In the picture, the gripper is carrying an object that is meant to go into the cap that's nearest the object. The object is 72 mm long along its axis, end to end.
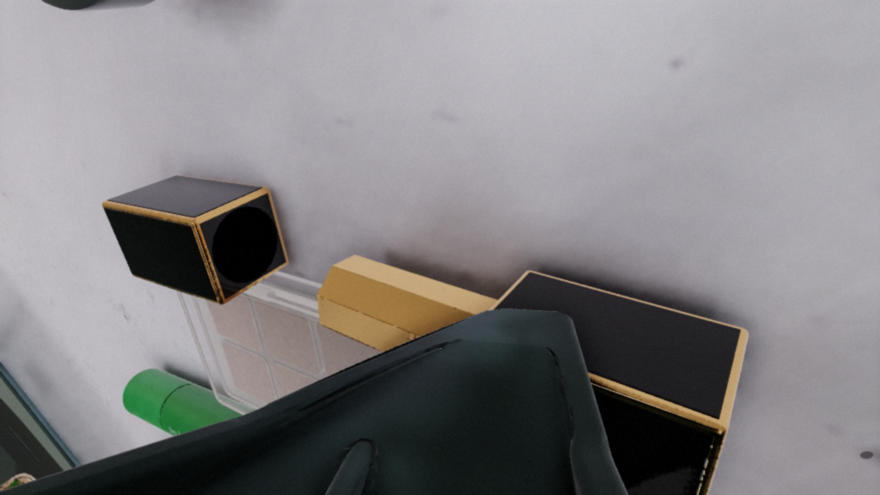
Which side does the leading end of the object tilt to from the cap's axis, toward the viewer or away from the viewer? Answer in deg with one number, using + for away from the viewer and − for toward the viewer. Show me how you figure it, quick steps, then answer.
If it were straight, the object would be seen about 51° from end-on
It's seen about 50° from end-on
Its rear end leans 51 - 50 = 1° toward the viewer, so its leading end points away from the viewer
=> +1
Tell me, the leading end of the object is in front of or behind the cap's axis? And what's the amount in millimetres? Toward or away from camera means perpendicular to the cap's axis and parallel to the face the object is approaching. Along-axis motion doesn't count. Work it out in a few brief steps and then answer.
Leading end at (346, 294), cap at (246, 245)
Gap along the axis ≈ 31.1 mm
Pushed straight in, it lands at (249, 268)
Its miss has a component of 9.1 px away from the viewer
Scale that way ≈ 3.35 px/mm
Offset = 9.1 / 3.35 = 2.7 mm
=> behind, 2.7 mm
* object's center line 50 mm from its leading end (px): (571, 378)
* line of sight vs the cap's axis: 40°
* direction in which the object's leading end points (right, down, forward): [-0.82, -0.23, 0.52]
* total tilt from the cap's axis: 5°
